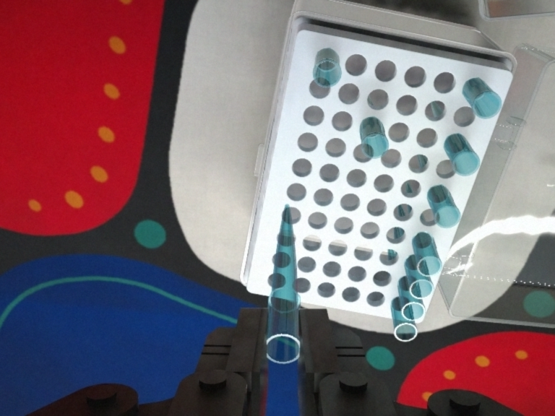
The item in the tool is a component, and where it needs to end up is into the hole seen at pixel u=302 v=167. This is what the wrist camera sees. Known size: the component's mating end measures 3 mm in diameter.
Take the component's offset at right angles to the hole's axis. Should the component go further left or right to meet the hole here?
right
